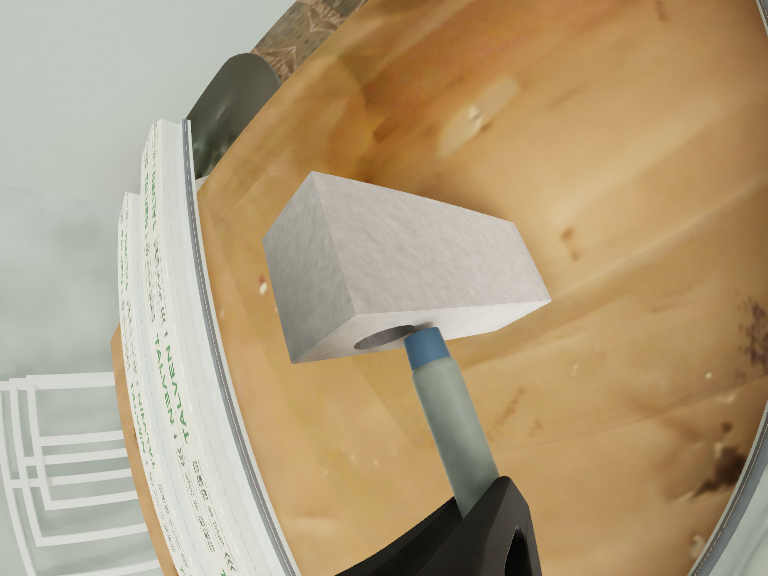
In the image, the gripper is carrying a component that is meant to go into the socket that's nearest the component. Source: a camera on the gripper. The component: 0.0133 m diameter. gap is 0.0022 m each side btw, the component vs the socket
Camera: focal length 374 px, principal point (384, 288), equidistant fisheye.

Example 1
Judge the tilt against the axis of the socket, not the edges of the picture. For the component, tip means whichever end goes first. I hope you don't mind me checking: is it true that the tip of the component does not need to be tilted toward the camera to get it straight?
No

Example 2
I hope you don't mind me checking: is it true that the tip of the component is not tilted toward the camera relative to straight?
Yes

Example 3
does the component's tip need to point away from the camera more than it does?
no

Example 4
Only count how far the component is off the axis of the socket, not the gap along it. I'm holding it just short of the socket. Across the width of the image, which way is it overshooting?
To the right.

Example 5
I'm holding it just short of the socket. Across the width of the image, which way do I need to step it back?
To the left.
